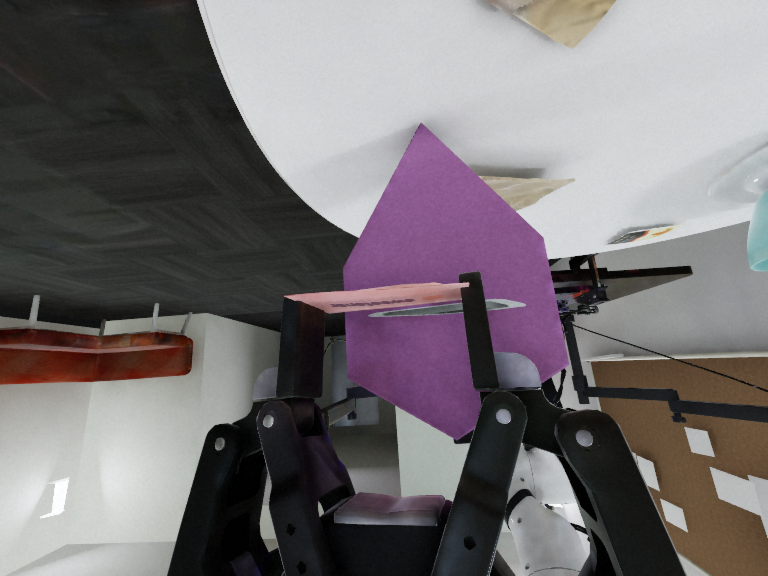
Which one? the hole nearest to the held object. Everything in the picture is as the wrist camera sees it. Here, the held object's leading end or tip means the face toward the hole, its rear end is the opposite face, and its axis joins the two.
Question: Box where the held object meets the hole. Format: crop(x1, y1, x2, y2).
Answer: crop(250, 170, 560, 480)
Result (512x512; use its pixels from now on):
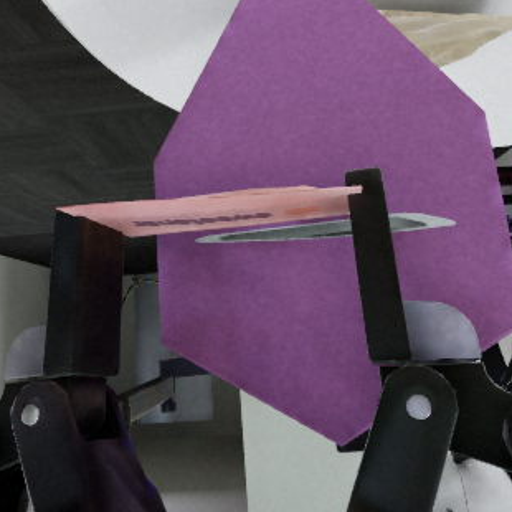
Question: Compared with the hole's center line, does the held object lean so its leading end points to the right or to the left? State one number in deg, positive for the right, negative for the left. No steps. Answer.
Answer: 0
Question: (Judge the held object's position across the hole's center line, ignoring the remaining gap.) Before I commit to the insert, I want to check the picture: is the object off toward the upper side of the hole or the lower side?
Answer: It's off toward the lower side in the picture.
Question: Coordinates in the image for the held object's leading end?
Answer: (237, 226)
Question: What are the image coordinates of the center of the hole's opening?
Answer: (317, 231)
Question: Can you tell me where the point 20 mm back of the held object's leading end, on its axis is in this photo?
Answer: (216, 210)
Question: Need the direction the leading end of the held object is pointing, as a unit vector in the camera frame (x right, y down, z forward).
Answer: [0.27, 0.23, 0.94]
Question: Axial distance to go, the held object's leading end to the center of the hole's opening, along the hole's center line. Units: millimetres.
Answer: Unclear from nearly end-on: roughly 21 to 39 mm. A look from the side would settle it.
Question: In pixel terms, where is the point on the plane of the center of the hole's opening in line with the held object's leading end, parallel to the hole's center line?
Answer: (260, 242)
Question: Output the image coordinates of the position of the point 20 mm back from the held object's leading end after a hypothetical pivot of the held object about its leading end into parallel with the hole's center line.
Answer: (217, 212)
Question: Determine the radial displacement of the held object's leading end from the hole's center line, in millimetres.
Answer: 18.3
